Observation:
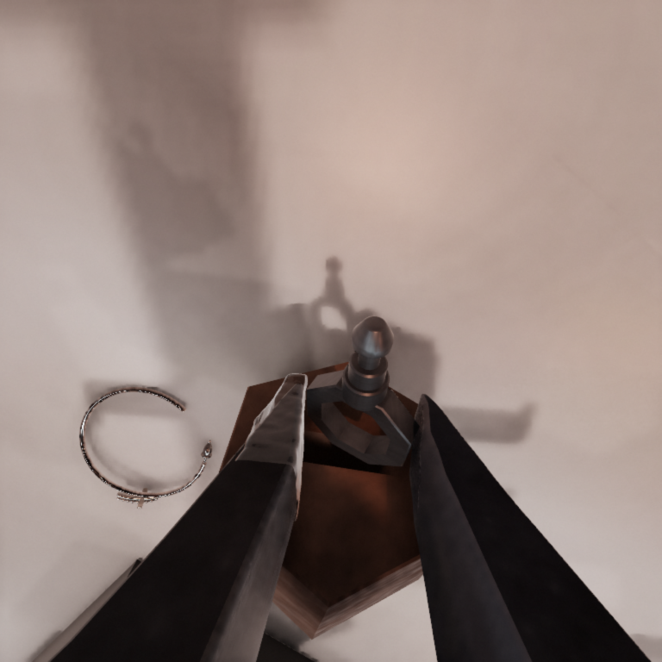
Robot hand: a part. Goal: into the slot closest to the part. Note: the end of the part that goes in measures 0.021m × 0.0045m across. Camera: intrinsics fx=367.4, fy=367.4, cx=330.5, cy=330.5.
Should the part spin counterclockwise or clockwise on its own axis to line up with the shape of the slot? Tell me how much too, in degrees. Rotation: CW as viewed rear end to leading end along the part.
25 degrees counterclockwise

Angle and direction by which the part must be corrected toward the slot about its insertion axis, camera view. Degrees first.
25° counterclockwise

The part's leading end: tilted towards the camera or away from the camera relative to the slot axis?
away

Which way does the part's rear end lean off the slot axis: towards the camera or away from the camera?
towards

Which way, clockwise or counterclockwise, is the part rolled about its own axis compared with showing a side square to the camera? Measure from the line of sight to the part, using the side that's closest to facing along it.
clockwise

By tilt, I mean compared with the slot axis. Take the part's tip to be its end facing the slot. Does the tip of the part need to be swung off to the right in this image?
No.

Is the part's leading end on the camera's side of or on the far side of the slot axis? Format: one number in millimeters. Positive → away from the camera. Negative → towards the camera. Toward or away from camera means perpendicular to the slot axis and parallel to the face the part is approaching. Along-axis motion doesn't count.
-2

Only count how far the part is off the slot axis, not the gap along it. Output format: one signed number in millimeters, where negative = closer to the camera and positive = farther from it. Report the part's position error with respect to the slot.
-2

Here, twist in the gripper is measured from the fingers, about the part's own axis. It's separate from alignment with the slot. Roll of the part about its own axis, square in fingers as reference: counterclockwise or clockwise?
clockwise

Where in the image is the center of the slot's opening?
x=340, y=451

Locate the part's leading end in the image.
x=354, y=445

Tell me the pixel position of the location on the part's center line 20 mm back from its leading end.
x=363, y=391

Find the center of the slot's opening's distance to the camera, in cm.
8.8 cm

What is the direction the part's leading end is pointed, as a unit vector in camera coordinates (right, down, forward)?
[-0.03, 0.69, 0.72]

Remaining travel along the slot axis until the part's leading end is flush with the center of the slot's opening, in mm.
8 mm

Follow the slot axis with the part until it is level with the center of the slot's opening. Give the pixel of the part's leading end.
x=348, y=463

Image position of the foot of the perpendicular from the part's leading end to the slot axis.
x=346, y=432
